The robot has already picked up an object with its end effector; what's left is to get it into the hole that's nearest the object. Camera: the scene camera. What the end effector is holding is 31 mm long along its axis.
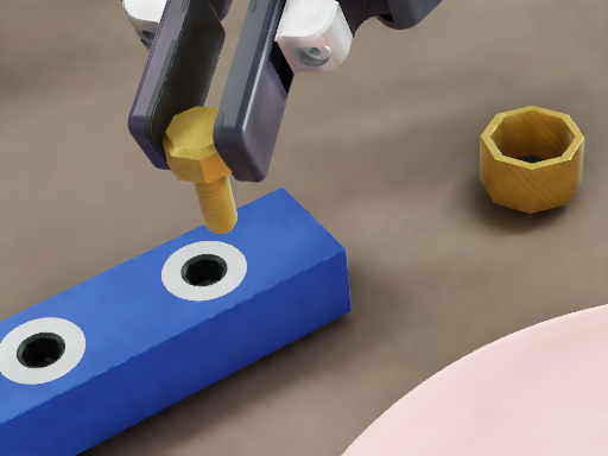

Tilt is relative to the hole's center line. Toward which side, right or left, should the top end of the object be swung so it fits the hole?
right
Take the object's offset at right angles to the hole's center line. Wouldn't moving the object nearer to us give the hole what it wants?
No
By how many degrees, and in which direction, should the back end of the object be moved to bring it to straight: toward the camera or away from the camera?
4°, away from the camera
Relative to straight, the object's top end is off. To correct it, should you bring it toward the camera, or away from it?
away
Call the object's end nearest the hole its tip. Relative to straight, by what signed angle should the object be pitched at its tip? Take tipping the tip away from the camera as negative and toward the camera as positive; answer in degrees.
+4°
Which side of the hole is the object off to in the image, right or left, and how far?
Right, 6.0 mm
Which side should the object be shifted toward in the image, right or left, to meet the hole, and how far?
Left, 6.0 mm
